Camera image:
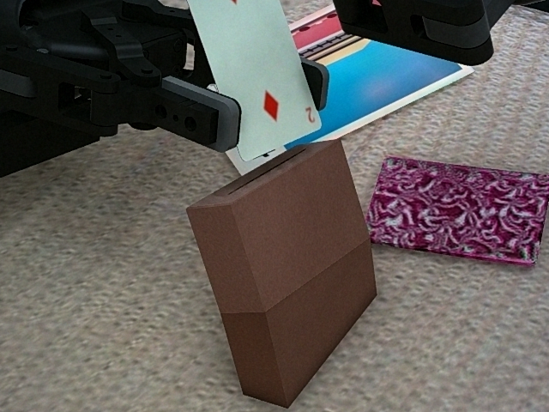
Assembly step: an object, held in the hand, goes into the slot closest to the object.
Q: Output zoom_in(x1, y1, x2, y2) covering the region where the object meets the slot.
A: zoom_in(130, 0, 450, 320)
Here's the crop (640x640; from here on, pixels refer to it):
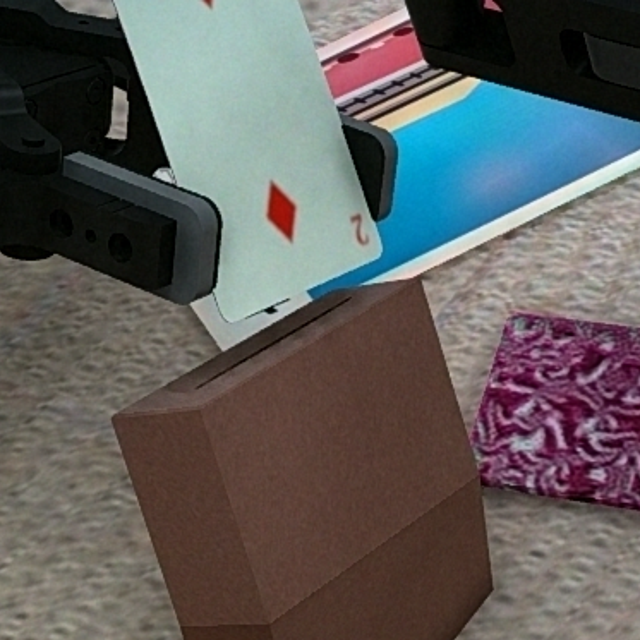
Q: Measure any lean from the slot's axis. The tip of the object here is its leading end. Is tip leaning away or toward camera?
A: toward
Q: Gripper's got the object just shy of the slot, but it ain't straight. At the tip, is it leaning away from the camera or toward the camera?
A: Toward
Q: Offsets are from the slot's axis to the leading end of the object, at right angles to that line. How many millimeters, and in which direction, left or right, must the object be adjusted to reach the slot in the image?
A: 10 mm, left
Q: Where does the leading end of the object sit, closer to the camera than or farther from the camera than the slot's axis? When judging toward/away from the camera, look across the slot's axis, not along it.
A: Closer
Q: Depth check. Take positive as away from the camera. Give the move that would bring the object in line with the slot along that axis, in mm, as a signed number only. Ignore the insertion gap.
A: +11
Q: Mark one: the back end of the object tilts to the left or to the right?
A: left
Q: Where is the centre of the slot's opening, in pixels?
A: (275, 341)
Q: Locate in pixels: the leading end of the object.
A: (308, 289)
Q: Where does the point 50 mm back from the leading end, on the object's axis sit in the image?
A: (230, 65)
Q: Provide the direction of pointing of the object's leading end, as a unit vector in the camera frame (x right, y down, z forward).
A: [0.33, 0.94, 0.11]
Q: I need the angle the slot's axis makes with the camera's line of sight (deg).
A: 78 deg
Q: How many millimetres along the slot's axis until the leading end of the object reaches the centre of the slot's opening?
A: 11 mm
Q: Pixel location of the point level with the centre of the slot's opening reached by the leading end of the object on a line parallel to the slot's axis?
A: (323, 337)
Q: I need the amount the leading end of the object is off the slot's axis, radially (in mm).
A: 15 mm
